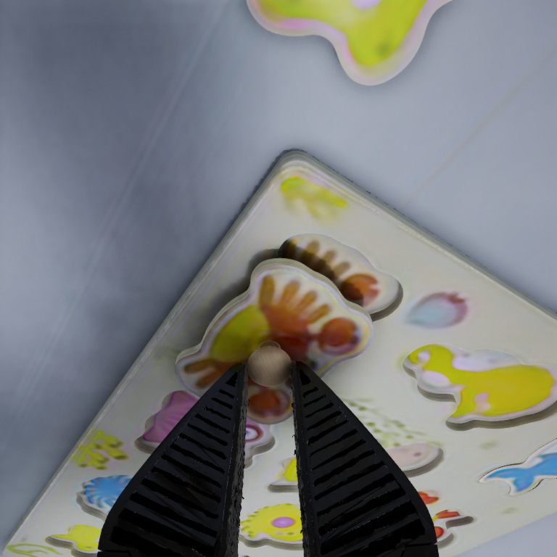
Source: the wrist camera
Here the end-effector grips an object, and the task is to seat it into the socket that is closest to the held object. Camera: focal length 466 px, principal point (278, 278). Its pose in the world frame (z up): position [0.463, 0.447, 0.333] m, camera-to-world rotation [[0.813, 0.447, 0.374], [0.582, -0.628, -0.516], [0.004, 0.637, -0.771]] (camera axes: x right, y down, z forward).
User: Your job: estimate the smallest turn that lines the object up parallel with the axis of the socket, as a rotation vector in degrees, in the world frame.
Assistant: [7, 4, 0]
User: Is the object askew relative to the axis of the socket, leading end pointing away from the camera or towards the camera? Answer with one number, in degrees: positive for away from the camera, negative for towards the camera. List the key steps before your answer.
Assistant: Leading end at (273, 346)
10 mm back along its center line: (273, 368)
If it were straight, that would be at (273, 371)
The difference has a component of 2.9 px towards the camera
At about 2.17 px/mm, that's 2.9 / 2.17 = 1.3 mm
Its tail end leans asin(1.3 / 10) = 7° that way, so its leading end points away from the camera
So: 7
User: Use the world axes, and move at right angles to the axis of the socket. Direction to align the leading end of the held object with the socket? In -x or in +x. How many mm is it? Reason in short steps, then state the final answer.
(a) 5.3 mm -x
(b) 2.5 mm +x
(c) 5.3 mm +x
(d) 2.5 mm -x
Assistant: Move right ≈ 10.0 mm, along [0.79, 0.61, 0.00]
Move away from the camera ≈ -4.3 mm, along [0.61, -0.79, 0.00]
x: 10.0 × 0.79 + -4.3 × 0.61 = 5.3 mm
So: c
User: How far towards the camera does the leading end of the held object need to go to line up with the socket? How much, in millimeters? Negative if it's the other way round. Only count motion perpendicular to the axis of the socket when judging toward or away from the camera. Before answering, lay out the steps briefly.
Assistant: Leading end at (273, 346), socket at (303, 317)
Gap along the axis ≈ 8.1 mm
Pushed straight in, it lands at (273, 328)
Its miss has a component of 9.3 px away from the camera
Scale that way ≈ 2.18 px/mm
Offset = 9.3 / 2.18 = 4.3 mm
So: 4.3
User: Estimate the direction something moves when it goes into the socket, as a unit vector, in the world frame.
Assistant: [0.00, 0.00, -1.00]
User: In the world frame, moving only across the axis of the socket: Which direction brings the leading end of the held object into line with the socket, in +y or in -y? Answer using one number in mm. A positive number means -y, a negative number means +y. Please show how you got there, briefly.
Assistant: Move right ≈ 10.0 mm, along [0.79, 0.61, 0.00]
Move away from the camera ≈ -4.3 mm, along [0.61, -0.79, 0.00]
y: 10.0 × 0.61 + -4.3 × -0.79 = 9.5 mm
So: -9.5
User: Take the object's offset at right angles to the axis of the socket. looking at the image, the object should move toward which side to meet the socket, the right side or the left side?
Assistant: the right side
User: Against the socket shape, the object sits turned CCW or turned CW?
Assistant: CW
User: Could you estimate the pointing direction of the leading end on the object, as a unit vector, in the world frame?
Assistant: [0.07, -0.12, -0.99]
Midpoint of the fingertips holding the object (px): (269, 367)
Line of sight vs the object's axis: 40°
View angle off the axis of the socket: 44°
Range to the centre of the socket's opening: 15.1 cm
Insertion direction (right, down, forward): [0.00, -0.64, 0.77]
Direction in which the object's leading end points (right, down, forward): [-0.02, -0.53, 0.85]
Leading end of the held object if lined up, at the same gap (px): (304, 336)
